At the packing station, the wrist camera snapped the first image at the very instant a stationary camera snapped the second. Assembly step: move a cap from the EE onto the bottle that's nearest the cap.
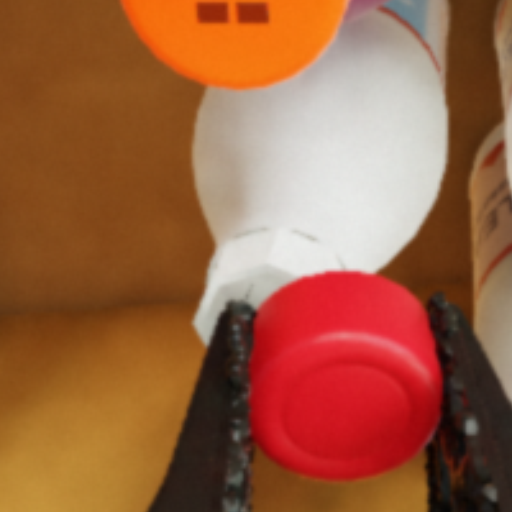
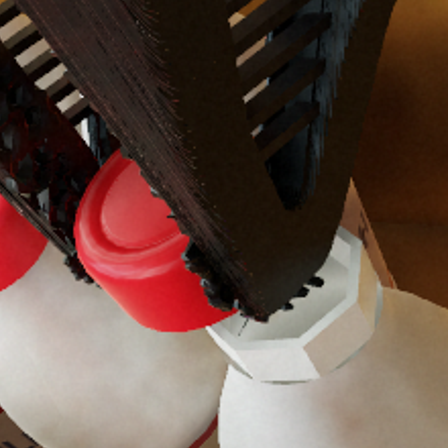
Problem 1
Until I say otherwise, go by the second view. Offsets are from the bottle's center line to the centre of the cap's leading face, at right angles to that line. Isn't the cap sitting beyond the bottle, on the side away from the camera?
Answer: Yes

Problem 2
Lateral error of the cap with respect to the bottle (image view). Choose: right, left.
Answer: Left

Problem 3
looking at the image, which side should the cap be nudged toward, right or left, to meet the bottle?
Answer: right

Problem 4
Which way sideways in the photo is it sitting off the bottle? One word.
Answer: left

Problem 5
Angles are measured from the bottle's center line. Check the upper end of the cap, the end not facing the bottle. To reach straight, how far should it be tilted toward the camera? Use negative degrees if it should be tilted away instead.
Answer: 8°

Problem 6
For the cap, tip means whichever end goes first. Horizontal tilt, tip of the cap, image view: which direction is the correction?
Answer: Left
